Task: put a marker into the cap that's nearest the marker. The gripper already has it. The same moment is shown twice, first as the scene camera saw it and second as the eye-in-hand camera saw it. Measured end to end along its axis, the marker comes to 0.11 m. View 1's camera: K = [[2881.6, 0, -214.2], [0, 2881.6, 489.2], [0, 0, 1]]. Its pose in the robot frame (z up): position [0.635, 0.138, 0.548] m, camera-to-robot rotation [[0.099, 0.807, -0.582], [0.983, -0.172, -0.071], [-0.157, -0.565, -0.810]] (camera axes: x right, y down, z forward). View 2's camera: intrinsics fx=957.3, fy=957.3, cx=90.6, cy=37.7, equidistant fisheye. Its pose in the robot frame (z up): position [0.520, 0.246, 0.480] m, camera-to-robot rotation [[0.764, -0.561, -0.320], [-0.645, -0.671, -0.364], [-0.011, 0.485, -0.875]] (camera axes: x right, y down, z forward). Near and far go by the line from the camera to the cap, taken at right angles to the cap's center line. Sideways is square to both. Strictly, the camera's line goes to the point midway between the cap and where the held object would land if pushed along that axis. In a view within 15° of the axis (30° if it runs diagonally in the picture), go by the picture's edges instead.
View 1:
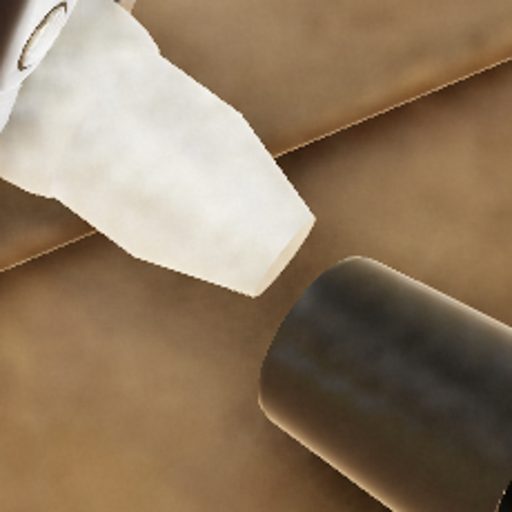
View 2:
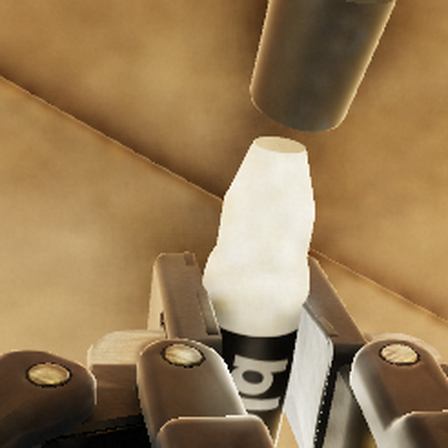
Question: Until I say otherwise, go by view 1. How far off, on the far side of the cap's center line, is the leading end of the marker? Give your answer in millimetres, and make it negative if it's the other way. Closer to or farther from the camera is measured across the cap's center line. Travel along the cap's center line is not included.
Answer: -3
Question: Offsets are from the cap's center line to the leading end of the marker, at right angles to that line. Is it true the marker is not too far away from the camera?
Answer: Yes
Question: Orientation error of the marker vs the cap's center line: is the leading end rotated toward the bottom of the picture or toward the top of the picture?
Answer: down
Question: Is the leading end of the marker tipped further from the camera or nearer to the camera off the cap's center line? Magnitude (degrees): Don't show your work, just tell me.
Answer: 17 deg further
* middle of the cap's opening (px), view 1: [318, 338]
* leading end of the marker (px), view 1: [284, 257]
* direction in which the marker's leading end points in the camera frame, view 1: [0.77, 0.61, -0.21]
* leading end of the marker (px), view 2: [279, 144]
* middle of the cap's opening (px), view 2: [297, 103]
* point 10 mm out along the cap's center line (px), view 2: [279, 154]
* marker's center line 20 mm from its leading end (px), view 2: [259, 263]
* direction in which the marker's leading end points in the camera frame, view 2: [0.10, -0.97, -0.20]
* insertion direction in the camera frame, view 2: [0.18, -0.86, -0.48]
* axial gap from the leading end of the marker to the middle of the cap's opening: 5 mm
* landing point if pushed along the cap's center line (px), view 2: [289, 117]
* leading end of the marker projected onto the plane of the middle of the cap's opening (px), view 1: [334, 287]
